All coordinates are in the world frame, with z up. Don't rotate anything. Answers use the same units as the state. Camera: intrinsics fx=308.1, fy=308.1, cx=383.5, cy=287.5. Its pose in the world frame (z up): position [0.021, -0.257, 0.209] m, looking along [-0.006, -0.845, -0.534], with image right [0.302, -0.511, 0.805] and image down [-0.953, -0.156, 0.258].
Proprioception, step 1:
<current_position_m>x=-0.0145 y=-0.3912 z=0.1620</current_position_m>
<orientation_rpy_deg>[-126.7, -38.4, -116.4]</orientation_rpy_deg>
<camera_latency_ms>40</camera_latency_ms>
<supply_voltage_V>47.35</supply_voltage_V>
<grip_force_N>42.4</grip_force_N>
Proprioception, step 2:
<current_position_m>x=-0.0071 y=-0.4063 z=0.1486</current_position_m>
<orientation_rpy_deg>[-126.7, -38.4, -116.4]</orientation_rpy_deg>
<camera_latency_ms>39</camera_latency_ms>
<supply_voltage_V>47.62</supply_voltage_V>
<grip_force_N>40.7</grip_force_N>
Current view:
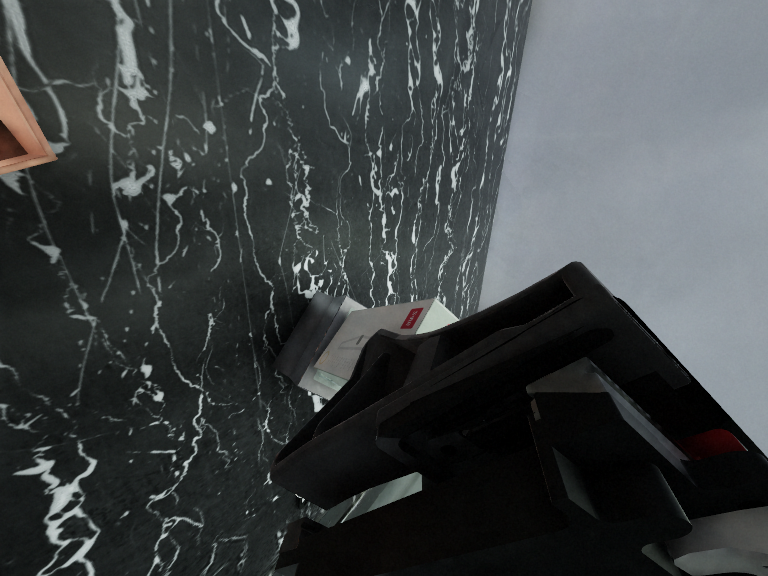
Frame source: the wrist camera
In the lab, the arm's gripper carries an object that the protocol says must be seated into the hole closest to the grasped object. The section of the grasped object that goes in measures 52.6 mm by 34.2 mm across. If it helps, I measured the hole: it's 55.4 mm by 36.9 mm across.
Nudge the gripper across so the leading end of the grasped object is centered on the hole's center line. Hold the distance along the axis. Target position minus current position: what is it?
x=-0.0020 y=-0.0055 z=0.0043

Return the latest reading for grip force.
40.7 N

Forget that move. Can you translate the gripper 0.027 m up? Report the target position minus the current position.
x=0.0000 y=0.0000 z=0.0270
